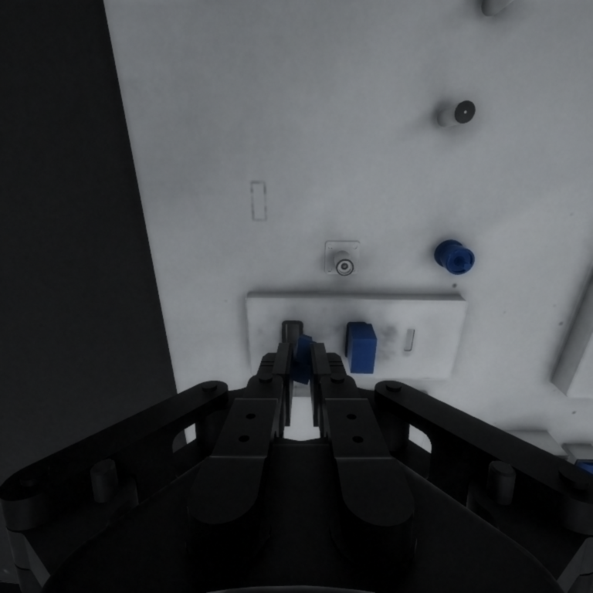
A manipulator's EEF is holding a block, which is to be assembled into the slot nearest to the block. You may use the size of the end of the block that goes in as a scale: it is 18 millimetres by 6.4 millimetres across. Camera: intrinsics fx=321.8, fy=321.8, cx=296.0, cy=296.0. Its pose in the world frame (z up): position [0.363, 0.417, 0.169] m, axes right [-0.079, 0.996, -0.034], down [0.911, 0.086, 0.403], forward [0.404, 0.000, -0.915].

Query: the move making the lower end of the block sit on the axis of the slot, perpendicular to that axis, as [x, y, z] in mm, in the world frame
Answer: [-1.7, -5.2, 0.0]
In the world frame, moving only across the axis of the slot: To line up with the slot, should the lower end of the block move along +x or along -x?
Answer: -x
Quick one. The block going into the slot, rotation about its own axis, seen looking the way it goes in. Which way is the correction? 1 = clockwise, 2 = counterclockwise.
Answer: 2
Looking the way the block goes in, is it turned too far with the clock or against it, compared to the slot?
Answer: With it
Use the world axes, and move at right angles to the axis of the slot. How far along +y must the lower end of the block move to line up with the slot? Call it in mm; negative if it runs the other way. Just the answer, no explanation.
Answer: -5.2
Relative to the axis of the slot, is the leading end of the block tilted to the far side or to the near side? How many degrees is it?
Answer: 10° to the far side
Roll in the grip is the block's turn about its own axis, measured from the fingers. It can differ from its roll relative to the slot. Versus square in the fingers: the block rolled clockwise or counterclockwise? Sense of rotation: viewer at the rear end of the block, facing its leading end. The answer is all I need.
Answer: clockwise
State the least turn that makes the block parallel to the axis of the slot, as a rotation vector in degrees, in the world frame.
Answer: [0, 10, 0]
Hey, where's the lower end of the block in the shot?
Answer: x=301, y=350
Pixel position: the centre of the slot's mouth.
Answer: x=292, y=339
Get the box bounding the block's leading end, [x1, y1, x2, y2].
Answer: [290, 333, 312, 366]
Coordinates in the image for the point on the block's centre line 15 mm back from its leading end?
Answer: x=301, y=362
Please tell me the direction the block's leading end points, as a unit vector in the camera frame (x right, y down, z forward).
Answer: [0.01, -0.23, 0.97]
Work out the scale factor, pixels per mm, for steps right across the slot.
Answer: 1.8
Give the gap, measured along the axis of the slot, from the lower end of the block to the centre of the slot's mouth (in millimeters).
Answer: 7.4
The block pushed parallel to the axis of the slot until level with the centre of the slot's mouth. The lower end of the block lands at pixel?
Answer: x=301, y=342
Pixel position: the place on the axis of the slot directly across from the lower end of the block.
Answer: x=291, y=346
